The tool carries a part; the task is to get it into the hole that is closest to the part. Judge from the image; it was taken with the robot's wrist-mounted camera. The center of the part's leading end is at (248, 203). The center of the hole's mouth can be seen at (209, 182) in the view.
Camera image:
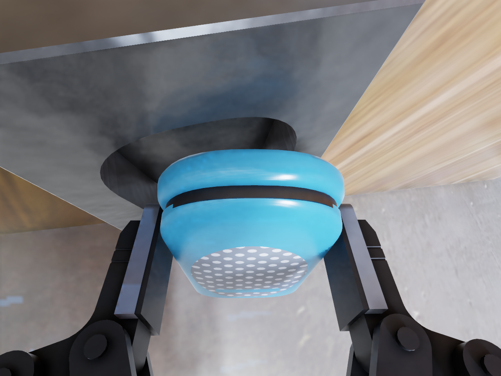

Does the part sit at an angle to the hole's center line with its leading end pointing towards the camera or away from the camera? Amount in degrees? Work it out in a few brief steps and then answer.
If it were straight, the part would be seen about 74° from end-on
It's seen about 67° from end-on
Its tail end leans 74 - 67 = 7° towards the camera, so its leading end points away from the camera
Answer: 7 degrees away
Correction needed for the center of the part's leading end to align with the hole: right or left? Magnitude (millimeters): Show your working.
Leading end at (248, 203), hole at (209, 182)
Gap along the axis ≈ 9.9 mm
Pushed straight in, it lands at (242, 179)
Its miss has a component of 32.2 px right
Scale that way ≈ 2.68 px/mm
Offset = 32.2 / 2.68 = 12.0 mm
Answer: 12.0 mm left
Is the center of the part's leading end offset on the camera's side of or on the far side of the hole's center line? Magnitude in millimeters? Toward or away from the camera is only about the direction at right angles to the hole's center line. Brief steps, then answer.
Leading end at (248, 203), hole at (209, 182)
Gap along the axis ≈ 9.9 mm
Pushed straight in, it lands at (242, 179)
Its miss has a component of 4.9 px away from the camera
Scale that way ≈ 0.97 px/mm
Offset = 4.9 / 0.97 = 5.1 mm
Answer: 5.1 mm to the far side
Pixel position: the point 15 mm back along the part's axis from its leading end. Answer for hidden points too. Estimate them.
(249, 243)
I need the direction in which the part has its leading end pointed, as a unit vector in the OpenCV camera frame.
[-0.02, -0.90, 0.45]
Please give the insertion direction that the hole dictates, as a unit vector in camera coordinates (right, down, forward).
[-0.26, -0.91, 0.32]
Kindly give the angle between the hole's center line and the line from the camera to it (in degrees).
68
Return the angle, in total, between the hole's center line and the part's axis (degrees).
16
